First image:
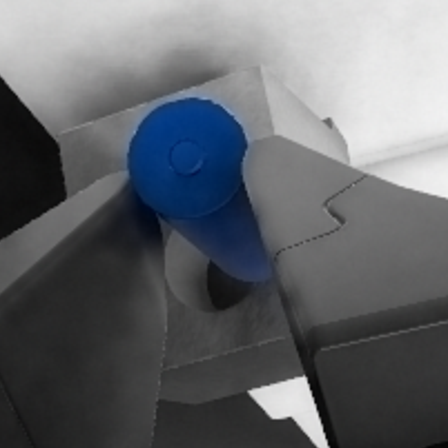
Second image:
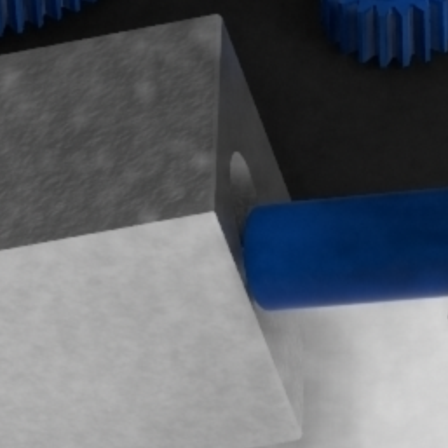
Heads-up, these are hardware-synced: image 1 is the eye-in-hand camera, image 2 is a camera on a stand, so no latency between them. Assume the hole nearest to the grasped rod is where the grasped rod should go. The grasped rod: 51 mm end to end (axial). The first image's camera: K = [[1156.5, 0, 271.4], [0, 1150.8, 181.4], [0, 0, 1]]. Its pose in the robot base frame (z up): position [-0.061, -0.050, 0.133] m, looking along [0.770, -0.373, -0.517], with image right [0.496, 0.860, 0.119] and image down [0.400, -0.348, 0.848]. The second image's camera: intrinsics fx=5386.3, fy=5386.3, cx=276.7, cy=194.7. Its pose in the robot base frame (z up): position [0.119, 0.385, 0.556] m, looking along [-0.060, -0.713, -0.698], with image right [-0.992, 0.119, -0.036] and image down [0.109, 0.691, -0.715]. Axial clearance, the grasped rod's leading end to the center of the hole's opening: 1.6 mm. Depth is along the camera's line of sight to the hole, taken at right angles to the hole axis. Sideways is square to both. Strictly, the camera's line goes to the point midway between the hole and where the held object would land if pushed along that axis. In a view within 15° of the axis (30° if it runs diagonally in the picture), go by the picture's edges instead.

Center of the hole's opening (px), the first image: (213, 257)
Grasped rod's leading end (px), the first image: (254, 236)
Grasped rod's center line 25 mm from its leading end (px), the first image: (226, 202)
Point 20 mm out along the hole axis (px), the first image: (159, 232)
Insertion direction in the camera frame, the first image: [0.34, 0.24, 0.91]
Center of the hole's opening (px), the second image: (247, 214)
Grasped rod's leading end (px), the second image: (259, 258)
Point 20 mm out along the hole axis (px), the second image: (391, 188)
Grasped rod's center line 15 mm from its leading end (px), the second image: (363, 249)
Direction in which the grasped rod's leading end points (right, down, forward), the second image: [-0.92, 0.08, 0.38]
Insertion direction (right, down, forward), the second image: [-0.96, 0.18, 0.20]
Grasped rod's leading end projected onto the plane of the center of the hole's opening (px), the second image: (248, 260)
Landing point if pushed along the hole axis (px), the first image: (257, 238)

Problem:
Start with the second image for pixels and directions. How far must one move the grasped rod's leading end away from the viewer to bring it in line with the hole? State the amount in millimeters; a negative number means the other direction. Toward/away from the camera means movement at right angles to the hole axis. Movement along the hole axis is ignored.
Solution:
5.1

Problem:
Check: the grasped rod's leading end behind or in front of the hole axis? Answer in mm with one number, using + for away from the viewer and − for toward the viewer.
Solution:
-5.1

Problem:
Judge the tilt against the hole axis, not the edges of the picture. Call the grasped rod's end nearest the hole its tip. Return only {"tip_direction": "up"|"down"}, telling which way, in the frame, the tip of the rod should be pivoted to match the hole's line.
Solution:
{"tip_direction": "down"}

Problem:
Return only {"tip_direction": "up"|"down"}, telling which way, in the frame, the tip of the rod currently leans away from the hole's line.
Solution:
{"tip_direction": "up"}

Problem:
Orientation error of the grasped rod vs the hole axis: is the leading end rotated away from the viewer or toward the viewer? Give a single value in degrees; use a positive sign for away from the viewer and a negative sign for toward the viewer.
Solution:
11

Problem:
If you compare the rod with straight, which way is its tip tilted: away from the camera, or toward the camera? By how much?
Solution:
Away from the camera, 11 degrees
